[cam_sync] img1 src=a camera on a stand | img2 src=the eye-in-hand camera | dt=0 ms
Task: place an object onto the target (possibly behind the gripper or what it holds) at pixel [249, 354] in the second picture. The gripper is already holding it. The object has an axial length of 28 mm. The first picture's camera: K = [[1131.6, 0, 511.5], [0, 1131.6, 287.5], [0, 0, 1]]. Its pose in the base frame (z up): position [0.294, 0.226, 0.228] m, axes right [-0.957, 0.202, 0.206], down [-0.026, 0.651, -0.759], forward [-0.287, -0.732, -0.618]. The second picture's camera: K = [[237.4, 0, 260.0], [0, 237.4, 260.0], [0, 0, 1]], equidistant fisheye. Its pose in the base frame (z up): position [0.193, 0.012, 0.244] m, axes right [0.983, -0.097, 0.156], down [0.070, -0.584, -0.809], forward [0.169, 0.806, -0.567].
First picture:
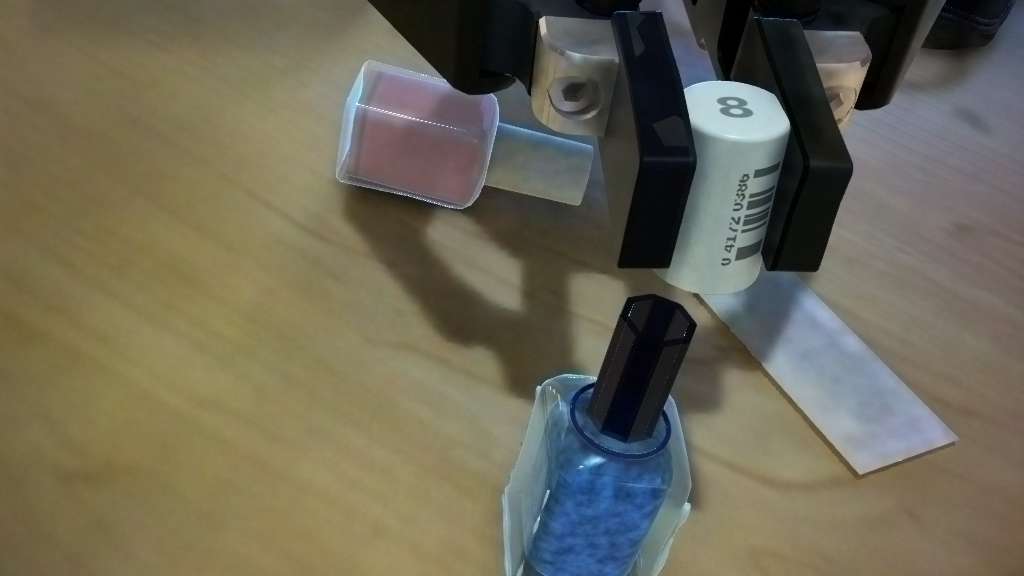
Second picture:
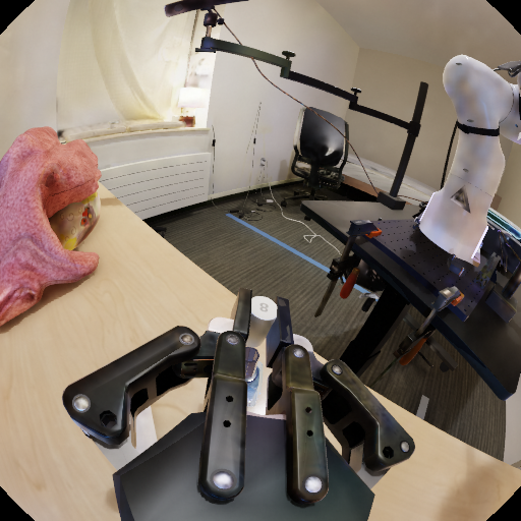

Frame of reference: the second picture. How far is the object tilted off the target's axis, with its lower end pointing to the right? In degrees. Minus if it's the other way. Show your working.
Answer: Lower end at (250,335)
20 mm back along its center line: (259,315)
If it were straight, that would be at (254,314)
The difference has a component of 5.4 px to the right
At about 1.81 px/mm, that's 5.4 / 1.81 = 3.0 mm
Its rear end leans asin(3.0 / 20) = 9° that way, so its lower end points to the left
So: -9

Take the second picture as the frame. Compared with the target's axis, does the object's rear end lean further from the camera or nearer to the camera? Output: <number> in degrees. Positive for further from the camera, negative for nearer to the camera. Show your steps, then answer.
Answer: If it were straight, the object would be seen about 37° from end-on
It's seen about 37° from end-on
Its rear end leans 37 - 37 = 0°
So: 0

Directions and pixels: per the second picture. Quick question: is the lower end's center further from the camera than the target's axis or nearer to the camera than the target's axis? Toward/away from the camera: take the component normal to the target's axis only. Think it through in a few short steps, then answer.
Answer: The second picture: lower end at (250,335), target at (249,354)
The first picture: lower end at (702,261), target at (659,319)
Let g be the gap along the axis, d the offset away from the second picture's camera, and s the offset to the right in the second picture
s ≈ -2.1 mm
In the second picture it looks 11.7 mm out along the axis: 0.54 g + 0.84 d + 0.01 s = 11.7
In the first picture it looks 11.1 mm out along the axis: 0.79 g - 0.58 d - 0.18 s = 11.1
Solving: g = 16.2 mm, d = 3.6 mm
So: Further
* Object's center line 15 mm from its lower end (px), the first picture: (718,181)
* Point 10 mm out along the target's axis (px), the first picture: (676,274)
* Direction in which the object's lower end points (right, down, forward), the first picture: [-0.06, 0.79, 0.61]
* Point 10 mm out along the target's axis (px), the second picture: (251,346)
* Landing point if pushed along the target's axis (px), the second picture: (247,349)
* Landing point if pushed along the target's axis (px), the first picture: (672,335)

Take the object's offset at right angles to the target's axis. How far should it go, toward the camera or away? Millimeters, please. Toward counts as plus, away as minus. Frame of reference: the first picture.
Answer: -2.8 mm

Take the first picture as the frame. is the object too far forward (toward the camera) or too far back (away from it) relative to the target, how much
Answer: too far forward, 2.8 mm
